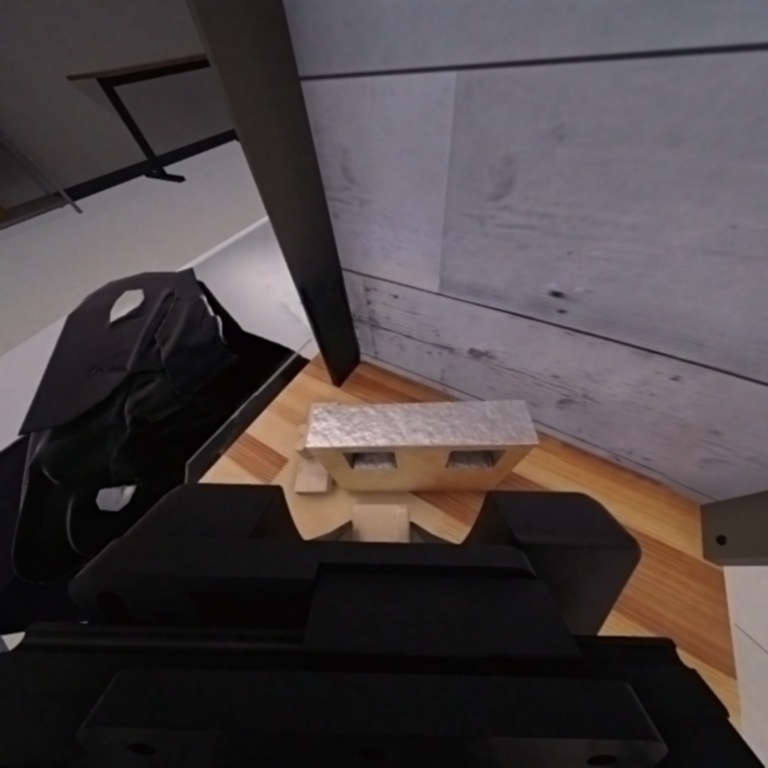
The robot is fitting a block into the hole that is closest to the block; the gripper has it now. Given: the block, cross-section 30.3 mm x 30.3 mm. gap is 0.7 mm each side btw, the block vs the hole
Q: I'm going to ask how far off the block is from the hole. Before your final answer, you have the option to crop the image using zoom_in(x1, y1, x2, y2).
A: zoom_in(310, 370, 470, 530)
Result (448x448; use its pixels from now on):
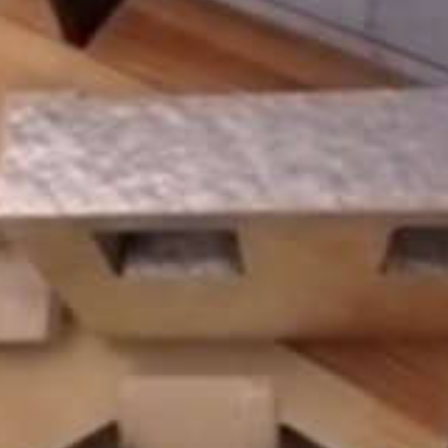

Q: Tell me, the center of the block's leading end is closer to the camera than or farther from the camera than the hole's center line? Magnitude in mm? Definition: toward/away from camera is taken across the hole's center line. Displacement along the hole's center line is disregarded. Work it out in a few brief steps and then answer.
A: Leading end at [204, 389], hole at [171, 255]
Gap along the axis ≈ 27.9 mm
Pushed straight in, it lands at [206, 255]
Its miss has a component of 0.5 px closer to the camera
Scale that way ≈ 1.46 px/mm
Offset = 0.5 / 1.46 = 0.3 mm
So: 0.3 mm closer

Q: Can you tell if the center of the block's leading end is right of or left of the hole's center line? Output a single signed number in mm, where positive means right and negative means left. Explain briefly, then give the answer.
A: Leading end at [204, 389], hole at [171, 255]
Gap along the axis ≈ 27.9 mm
Pushed straight in, it lands at [206, 255]
Its miss has a component of 35.1 px right
Scale that way ≈ 4.38 px/mm
Offset = 35.1 / 4.38 = 8.0 mm
So: 8.0

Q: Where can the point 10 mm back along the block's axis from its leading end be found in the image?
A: [203, 444]

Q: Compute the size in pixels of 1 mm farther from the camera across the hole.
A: 1.5

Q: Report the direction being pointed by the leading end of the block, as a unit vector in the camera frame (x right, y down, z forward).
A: [0.02, -0.81, 0.59]

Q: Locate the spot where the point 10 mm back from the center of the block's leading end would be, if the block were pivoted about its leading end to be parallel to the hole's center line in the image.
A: [203, 444]

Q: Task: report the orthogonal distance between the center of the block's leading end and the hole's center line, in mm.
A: 8.0
